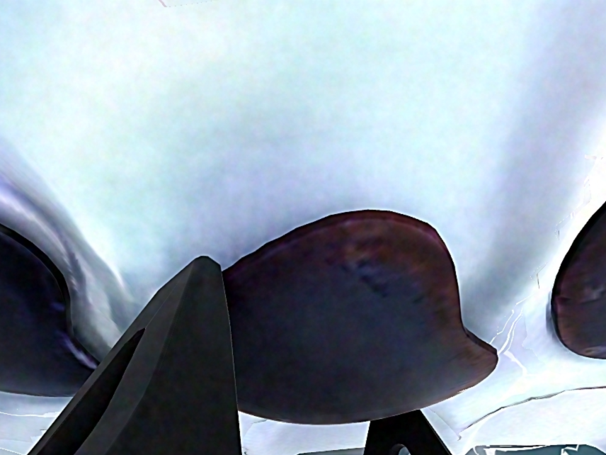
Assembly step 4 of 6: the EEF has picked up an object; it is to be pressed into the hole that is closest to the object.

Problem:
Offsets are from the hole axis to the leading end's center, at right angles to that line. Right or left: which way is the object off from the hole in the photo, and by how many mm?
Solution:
Right, 1 mm
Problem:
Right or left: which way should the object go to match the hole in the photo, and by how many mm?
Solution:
Left, 1 mm
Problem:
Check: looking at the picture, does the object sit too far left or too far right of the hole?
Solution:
Too far right
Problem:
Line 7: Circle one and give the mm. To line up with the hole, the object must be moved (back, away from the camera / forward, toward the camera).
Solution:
Forward, toward the camera, 13 mm
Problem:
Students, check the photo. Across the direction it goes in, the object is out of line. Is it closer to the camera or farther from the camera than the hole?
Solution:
Farther
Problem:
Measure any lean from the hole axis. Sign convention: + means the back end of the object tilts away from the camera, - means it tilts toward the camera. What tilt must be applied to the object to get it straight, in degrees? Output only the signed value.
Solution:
-8
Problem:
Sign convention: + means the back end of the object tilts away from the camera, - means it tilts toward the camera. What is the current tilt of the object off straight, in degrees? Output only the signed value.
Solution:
+8
